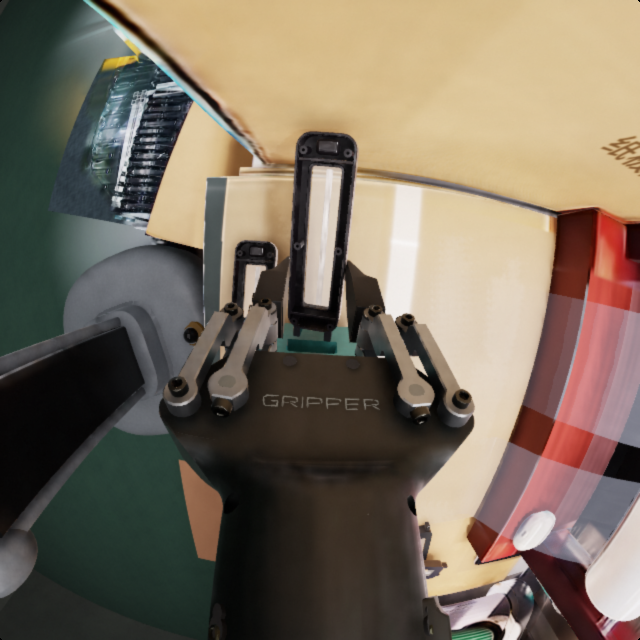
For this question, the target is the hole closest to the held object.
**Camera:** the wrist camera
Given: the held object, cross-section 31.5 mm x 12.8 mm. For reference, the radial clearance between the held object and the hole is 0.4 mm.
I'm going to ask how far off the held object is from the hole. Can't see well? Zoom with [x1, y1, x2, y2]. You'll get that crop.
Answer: [160, 140, 410, 390]
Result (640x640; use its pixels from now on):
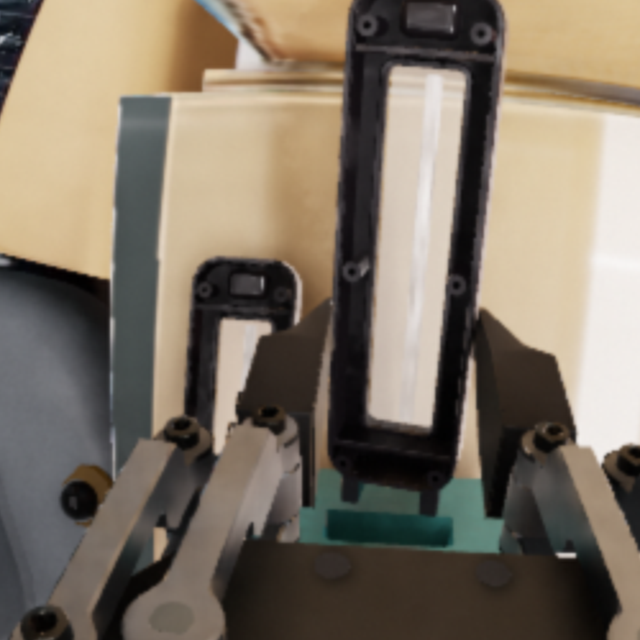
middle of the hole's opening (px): (388, 528)
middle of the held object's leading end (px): (390, 501)
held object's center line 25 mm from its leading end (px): (397, 413)
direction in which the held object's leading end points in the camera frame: [-0.08, 0.86, 0.50]
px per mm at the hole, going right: 4.0
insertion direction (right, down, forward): [-0.07, 0.86, 0.50]

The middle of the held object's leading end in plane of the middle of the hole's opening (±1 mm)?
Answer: no
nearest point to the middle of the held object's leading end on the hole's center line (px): (389, 513)
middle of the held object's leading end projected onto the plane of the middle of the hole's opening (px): (389, 516)

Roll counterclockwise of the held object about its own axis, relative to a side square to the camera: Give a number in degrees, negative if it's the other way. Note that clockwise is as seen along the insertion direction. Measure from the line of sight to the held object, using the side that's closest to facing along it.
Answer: -9

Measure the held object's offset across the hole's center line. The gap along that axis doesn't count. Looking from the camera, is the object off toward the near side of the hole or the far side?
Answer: Far side

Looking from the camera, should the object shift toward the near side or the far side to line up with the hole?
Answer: Near side

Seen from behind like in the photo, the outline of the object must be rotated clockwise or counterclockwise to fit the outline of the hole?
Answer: counterclockwise

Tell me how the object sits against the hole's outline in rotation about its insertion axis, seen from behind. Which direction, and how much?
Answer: Clockwise, 11 degrees

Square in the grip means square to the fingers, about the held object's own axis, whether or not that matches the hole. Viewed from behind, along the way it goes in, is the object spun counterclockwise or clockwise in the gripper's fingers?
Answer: clockwise

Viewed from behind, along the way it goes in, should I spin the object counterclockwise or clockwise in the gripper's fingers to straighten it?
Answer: counterclockwise
